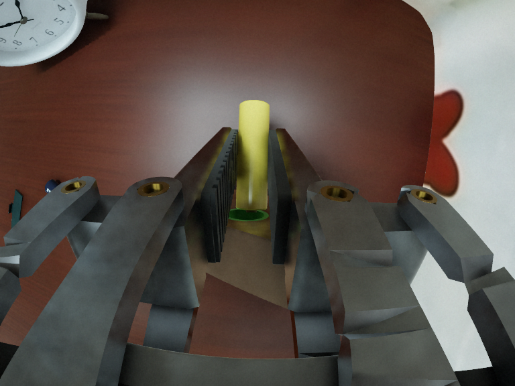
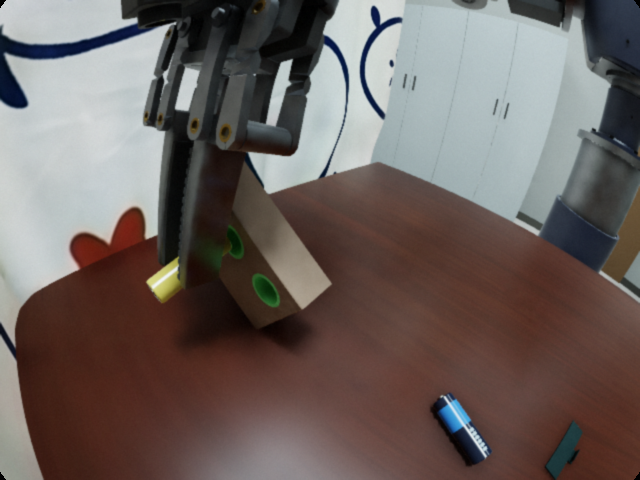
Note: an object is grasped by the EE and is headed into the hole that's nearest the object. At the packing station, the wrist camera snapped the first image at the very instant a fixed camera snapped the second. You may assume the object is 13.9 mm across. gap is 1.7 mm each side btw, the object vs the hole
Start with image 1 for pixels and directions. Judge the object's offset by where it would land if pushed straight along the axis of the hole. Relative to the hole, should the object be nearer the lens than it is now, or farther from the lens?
Farther

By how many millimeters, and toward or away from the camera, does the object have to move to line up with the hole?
2.1 mm away from the camera.

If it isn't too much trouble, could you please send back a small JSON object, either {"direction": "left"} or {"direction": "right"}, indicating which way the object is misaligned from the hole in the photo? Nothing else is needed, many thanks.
{"direction": "right"}

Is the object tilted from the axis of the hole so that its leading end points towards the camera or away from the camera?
Towards

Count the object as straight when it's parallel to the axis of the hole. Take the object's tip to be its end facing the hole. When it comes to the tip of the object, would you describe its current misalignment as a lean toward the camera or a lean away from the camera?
Toward
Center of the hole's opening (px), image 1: (245, 214)
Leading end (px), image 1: (251, 212)
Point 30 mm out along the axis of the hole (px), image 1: (247, 148)
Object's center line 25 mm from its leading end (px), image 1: (252, 156)
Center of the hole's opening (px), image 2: (231, 241)
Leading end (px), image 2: (226, 237)
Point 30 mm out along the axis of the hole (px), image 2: (186, 265)
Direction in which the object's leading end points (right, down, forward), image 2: [0.59, -0.55, 0.59]
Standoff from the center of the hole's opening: 1.7 mm
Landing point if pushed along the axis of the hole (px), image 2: (228, 236)
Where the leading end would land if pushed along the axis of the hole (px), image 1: (251, 215)
